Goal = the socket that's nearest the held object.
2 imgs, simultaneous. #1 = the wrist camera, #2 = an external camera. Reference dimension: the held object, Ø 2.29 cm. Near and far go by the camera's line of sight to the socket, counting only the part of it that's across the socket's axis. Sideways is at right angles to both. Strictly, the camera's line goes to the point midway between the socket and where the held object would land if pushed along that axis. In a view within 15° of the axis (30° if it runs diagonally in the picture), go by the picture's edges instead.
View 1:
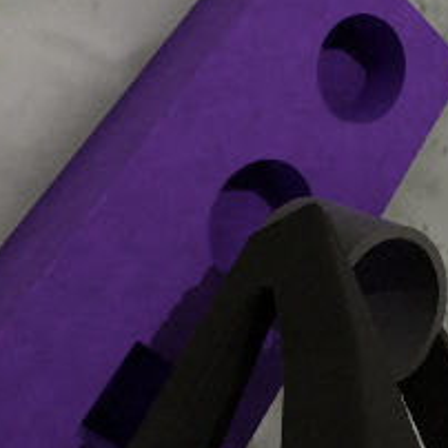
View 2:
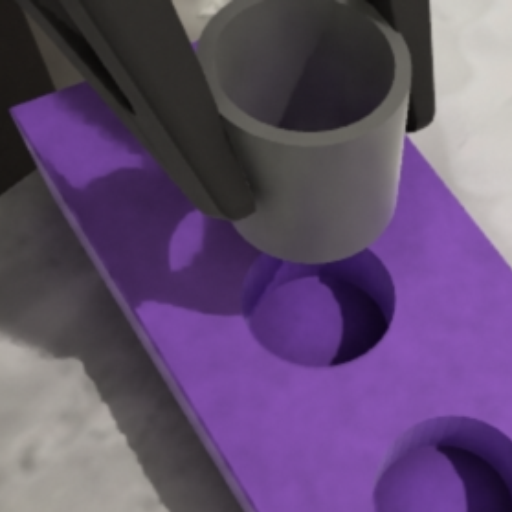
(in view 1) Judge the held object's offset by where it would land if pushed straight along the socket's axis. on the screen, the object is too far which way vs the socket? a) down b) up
a
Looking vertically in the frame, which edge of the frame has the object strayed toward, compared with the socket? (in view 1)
The bottom edge
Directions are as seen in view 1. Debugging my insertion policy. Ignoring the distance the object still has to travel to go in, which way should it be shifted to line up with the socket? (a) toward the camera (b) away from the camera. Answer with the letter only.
b
